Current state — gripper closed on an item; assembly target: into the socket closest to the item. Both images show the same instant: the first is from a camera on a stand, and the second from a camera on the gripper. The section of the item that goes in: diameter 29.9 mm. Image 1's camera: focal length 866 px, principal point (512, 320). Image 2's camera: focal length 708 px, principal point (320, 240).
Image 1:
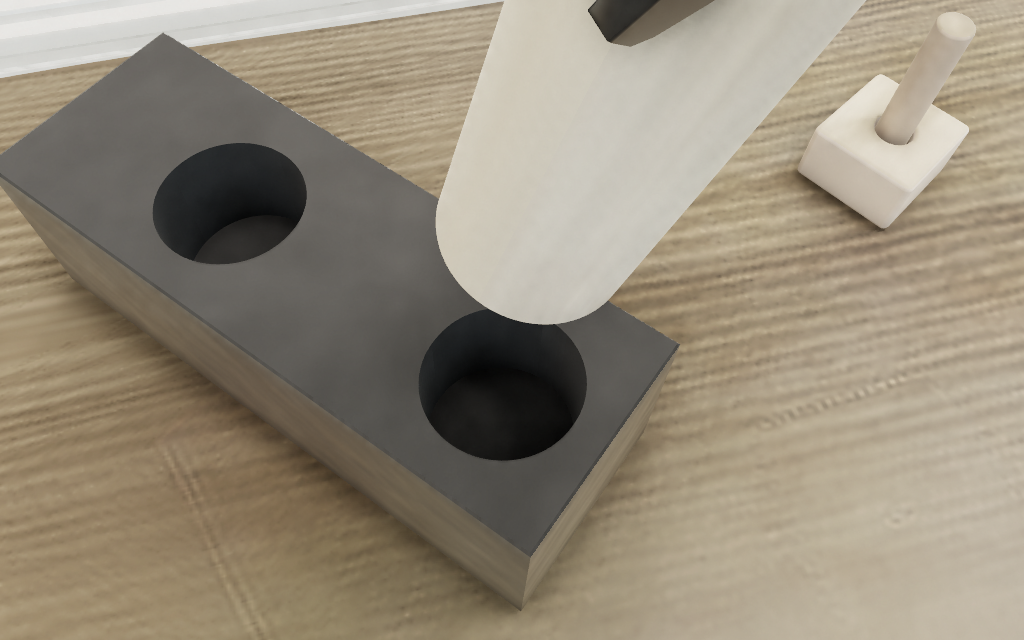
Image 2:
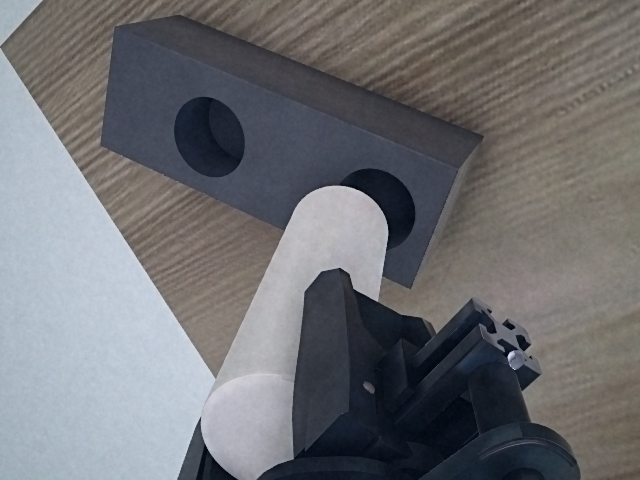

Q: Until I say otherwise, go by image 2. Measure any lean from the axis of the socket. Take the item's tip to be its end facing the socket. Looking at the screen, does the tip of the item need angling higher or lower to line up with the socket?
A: Lower
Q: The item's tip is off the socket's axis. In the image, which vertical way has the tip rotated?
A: Up
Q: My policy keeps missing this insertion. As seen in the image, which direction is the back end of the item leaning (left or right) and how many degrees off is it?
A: Right, 14 degrees
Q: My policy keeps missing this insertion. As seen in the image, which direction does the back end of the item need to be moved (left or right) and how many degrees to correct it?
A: Left, 14 degrees
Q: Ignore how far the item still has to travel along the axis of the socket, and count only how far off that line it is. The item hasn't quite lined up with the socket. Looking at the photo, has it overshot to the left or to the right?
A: It has overshot to the right.
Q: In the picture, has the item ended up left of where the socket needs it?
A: No
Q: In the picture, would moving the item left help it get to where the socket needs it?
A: Yes
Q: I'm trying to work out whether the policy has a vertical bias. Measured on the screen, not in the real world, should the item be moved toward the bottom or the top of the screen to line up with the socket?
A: Bottom
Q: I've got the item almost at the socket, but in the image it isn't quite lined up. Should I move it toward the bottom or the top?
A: bottom
